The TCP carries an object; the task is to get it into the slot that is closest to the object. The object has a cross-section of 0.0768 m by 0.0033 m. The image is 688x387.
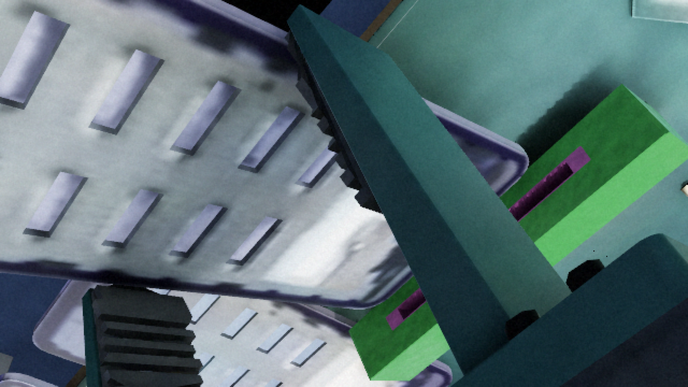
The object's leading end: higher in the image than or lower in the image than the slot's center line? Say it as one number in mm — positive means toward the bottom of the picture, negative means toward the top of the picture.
0

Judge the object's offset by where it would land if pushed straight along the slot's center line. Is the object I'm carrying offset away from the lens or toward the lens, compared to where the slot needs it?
It's offset away from the lens.

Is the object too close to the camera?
No.
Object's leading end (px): (448, 238)
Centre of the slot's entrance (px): (478, 246)
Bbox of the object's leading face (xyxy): [380, 163, 528, 303]
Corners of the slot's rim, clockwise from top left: (397, 308), (564, 161), (573, 172), (403, 320)
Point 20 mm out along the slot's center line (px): (442, 237)

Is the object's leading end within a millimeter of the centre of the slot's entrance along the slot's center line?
No
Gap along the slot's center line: 13 mm
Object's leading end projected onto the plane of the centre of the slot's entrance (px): (471, 244)
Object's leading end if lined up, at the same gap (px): (455, 240)
